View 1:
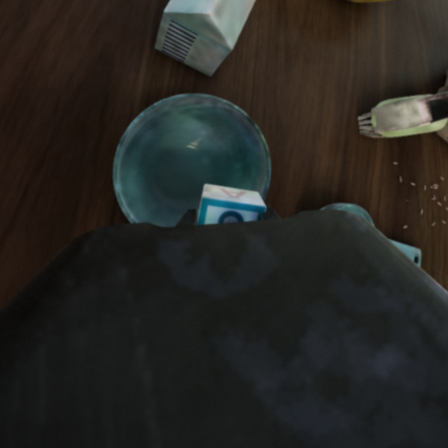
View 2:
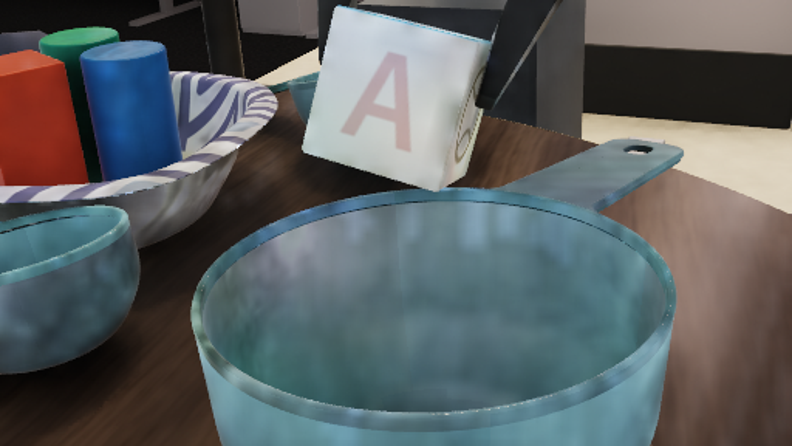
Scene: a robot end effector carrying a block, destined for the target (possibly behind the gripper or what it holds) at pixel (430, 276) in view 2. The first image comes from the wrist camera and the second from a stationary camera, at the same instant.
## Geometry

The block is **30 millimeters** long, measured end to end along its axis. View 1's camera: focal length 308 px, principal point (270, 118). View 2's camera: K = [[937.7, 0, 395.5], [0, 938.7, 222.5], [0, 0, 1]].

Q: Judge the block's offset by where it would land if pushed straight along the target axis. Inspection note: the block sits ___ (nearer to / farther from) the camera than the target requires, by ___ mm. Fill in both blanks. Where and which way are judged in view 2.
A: Farther from, 28 mm
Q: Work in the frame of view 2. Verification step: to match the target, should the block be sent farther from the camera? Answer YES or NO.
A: NO
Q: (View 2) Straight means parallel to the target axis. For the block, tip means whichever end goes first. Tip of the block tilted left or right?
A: Left
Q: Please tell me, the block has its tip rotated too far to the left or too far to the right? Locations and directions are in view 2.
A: Too far to the left.
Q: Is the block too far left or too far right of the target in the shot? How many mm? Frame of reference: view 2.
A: Left, 8 mm
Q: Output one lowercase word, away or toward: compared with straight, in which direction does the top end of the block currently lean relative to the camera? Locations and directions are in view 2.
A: away
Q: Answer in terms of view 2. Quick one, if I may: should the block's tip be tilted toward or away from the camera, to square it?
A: Away
